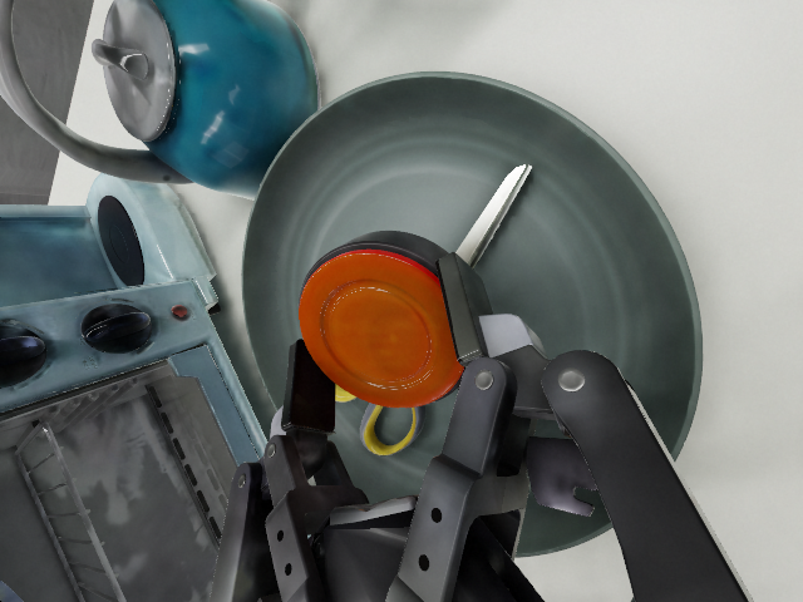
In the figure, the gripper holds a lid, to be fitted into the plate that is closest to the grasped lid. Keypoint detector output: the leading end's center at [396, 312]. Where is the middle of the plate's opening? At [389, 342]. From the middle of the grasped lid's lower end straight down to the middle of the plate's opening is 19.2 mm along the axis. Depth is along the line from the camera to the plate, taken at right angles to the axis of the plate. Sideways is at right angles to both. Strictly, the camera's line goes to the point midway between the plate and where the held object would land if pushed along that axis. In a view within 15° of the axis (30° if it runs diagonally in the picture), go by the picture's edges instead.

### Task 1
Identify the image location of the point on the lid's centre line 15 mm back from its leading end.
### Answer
[384, 328]
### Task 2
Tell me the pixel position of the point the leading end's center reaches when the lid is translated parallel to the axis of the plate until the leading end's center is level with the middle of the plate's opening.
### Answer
[416, 303]
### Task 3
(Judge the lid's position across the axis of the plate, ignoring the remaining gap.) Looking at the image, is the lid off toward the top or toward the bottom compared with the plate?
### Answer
It's off toward the top of the image.
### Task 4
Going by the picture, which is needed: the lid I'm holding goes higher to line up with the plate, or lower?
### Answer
lower
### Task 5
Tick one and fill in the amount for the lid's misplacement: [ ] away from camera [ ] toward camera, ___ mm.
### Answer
Toward camera, 27 mm
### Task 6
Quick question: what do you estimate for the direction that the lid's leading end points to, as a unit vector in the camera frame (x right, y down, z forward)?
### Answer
[0.30, -0.40, 0.87]
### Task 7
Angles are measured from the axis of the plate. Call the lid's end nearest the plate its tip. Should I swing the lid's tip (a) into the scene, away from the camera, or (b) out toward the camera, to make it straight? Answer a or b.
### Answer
b
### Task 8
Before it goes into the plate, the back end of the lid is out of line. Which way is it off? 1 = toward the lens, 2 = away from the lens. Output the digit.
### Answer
1
